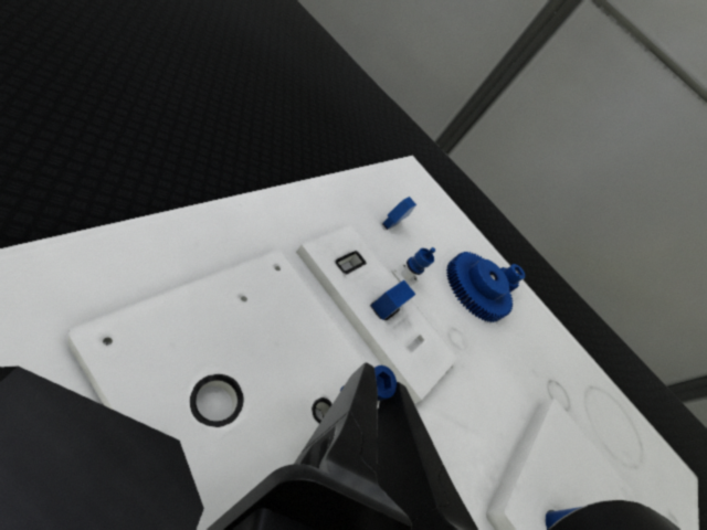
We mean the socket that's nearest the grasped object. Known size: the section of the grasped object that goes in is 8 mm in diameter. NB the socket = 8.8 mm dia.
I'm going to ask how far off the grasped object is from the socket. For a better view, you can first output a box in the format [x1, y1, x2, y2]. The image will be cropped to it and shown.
[280, 340, 400, 460]
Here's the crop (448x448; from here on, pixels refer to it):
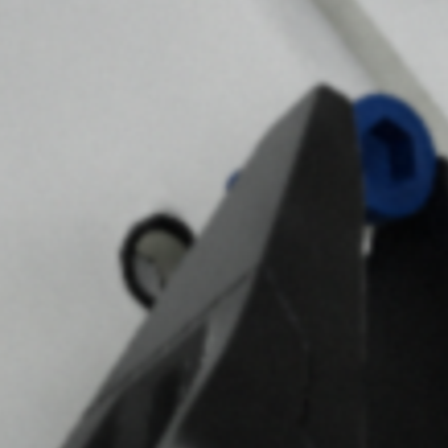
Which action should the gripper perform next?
Tilt the grasped object's tail end 8° up in the image and 4° farther from the camera, pivoting on its leading end. Then slide it straight in.
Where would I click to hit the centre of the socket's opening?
[164, 264]
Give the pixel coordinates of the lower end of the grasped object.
[252, 201]
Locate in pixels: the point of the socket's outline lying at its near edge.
[138, 282]
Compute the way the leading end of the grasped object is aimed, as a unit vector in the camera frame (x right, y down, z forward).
[-0.52, 0.42, 0.74]
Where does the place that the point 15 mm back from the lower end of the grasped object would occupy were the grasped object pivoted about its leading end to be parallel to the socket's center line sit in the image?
[318, 156]
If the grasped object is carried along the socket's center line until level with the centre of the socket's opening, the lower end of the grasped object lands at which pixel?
[163, 262]
